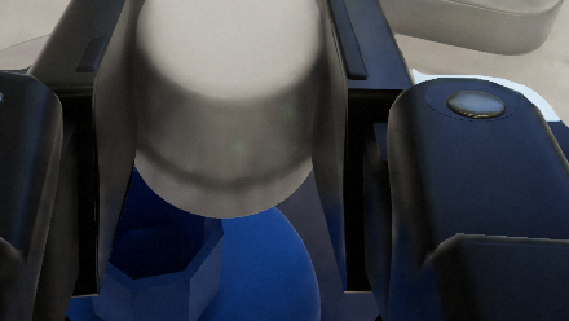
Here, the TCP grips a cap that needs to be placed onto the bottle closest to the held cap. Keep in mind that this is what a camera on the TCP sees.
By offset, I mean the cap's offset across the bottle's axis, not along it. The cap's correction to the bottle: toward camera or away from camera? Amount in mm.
Toward camera, 5.2 mm.
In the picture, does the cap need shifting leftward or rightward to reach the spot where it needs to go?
It needs shifting leftward.
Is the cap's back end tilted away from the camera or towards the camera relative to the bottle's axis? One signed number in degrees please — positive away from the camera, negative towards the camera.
-1
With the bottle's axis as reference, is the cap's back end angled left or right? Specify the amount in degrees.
0°
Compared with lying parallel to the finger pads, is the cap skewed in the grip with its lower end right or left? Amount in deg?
left, 1°
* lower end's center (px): [225, 129]
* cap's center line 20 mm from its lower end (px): [231, 37]
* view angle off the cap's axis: 32°
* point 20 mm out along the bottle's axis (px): [147, 142]
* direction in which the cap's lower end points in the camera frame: [-0.10, 0.69, 0.72]
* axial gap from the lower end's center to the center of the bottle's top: 14.2 mm
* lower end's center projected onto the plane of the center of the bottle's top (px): [222, 183]
